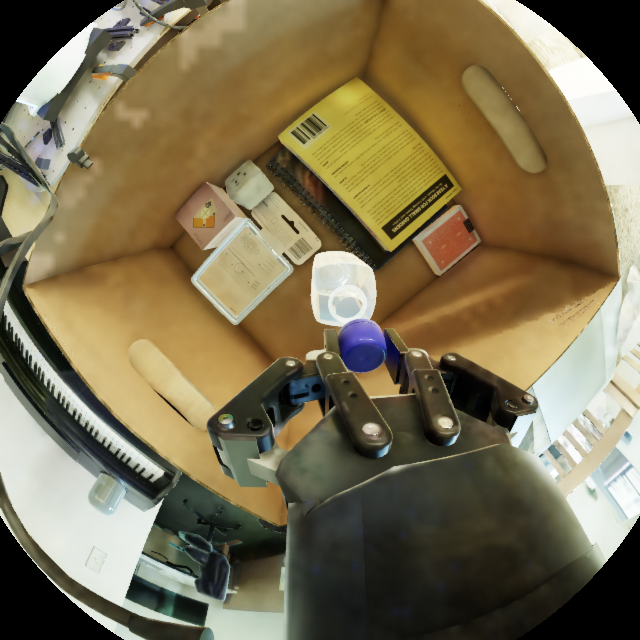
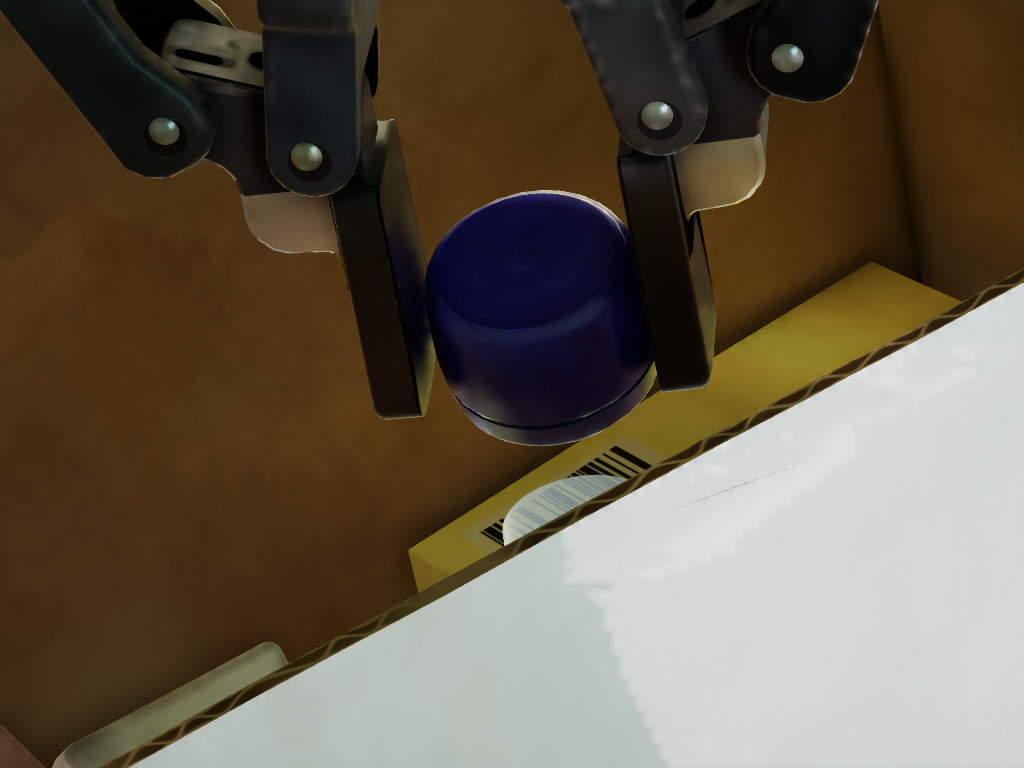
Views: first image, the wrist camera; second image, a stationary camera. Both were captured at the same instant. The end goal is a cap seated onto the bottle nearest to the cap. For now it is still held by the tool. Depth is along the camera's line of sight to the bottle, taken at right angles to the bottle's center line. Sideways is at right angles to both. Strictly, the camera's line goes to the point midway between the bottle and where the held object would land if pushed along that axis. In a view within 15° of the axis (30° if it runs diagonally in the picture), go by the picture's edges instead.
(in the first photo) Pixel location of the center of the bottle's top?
[350, 311]

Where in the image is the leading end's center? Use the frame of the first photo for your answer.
[359, 335]

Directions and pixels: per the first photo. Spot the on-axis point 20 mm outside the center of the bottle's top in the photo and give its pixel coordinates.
[353, 320]

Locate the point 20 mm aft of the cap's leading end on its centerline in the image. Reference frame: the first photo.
[363, 356]

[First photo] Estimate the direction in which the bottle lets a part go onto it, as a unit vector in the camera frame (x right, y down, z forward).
[-0.02, -0.35, 0.94]

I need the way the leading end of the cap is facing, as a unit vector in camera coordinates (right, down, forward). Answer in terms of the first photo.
[-0.01, -0.58, 0.82]

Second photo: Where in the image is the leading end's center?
[557, 367]

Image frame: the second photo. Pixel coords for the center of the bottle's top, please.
[578, 519]

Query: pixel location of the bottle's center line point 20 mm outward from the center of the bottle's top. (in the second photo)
[555, 407]

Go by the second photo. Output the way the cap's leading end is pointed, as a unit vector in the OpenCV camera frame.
[0.20, 0.65, 0.73]

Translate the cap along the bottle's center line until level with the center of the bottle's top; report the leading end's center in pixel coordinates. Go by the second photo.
[593, 546]

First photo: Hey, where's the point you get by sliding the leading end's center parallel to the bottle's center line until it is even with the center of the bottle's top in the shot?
[353, 319]

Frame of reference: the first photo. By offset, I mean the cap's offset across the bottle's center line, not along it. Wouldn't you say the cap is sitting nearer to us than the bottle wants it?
No

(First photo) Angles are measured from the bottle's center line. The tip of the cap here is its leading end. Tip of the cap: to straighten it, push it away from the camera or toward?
Away

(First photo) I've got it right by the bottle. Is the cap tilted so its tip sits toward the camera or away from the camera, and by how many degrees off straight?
Tip toward the camera, 14°

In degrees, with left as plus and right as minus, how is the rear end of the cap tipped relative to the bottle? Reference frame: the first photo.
+6°
